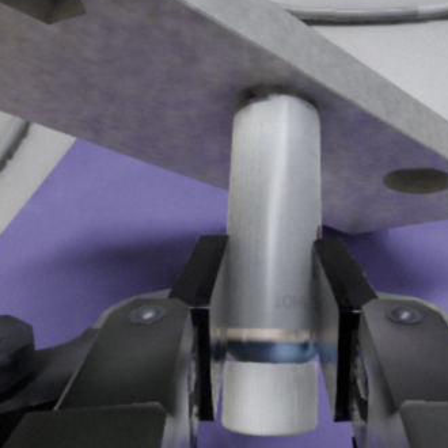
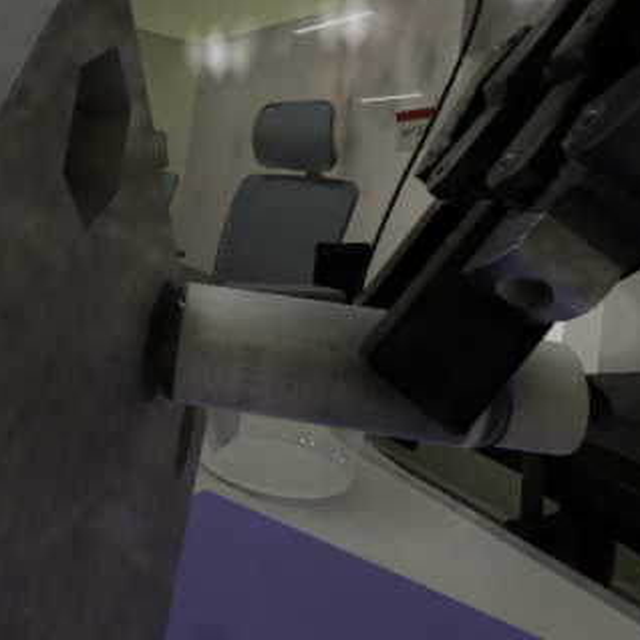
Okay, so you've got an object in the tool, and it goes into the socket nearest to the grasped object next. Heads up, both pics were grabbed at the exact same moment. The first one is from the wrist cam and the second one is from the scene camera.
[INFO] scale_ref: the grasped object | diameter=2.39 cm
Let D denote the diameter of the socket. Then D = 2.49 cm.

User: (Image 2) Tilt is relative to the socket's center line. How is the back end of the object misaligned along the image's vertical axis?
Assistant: Tilted up
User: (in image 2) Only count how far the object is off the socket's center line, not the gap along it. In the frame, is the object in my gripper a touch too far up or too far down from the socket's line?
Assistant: up
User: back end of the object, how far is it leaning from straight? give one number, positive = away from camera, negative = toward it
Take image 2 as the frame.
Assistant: +6°
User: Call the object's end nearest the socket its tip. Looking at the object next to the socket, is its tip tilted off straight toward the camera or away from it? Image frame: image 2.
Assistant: Its tip is tilted off toward the camera.
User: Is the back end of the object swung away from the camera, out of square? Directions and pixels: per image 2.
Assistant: Yes
